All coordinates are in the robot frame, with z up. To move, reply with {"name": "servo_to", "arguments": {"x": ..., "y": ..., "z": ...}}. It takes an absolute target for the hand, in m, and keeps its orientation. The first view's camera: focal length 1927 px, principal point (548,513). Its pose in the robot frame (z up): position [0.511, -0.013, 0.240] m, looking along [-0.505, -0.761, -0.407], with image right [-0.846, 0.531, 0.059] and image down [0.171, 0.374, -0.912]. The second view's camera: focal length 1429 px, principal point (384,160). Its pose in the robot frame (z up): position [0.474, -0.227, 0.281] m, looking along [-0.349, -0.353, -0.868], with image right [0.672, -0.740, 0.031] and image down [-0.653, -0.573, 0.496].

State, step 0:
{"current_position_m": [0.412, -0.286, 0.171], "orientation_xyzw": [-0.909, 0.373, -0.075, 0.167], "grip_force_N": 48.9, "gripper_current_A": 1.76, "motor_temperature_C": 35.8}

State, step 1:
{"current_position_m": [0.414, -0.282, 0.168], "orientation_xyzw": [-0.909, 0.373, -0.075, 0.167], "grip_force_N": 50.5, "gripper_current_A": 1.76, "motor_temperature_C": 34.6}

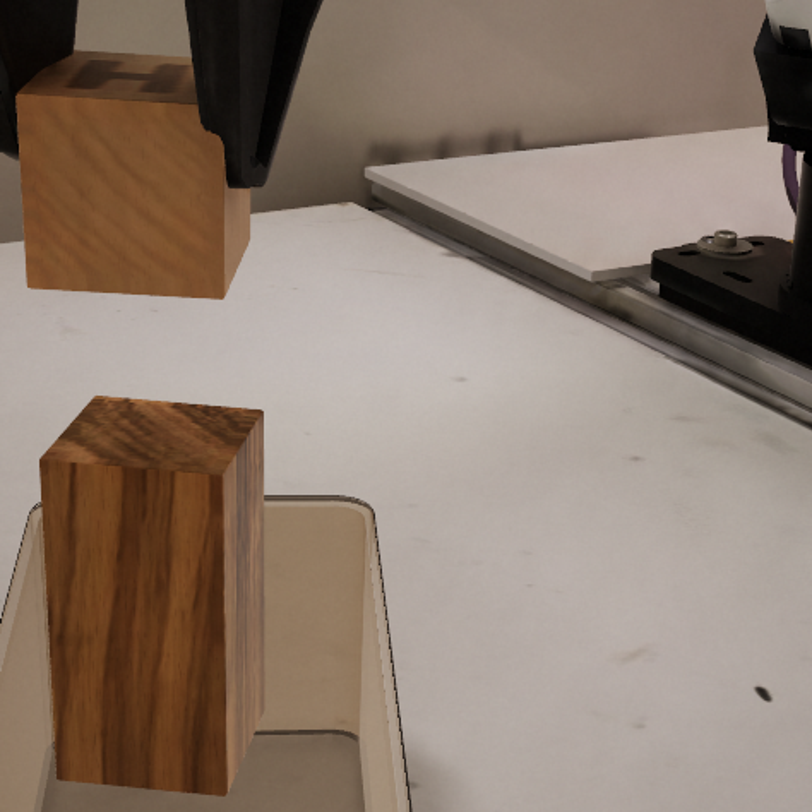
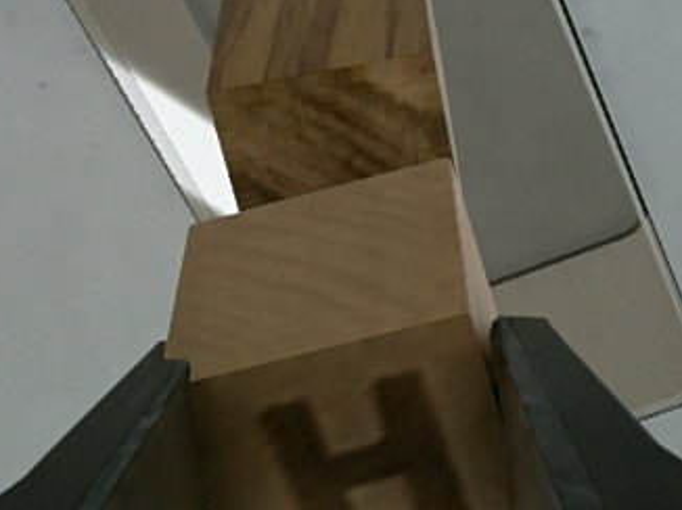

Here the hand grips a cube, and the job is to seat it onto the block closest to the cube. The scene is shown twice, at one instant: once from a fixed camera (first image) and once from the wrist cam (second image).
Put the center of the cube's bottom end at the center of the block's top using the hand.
{"name": "servo_to", "arguments": {"x": 0.413, "y": -0.281, "z": 0.140}}
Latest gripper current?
1.76 A
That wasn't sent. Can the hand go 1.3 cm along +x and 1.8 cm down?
{"name": "servo_to", "arguments": {"x": 0.427, "y": -0.282, "z": 0.150}}
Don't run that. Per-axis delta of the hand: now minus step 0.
[0.002, 0.004, -0.003]
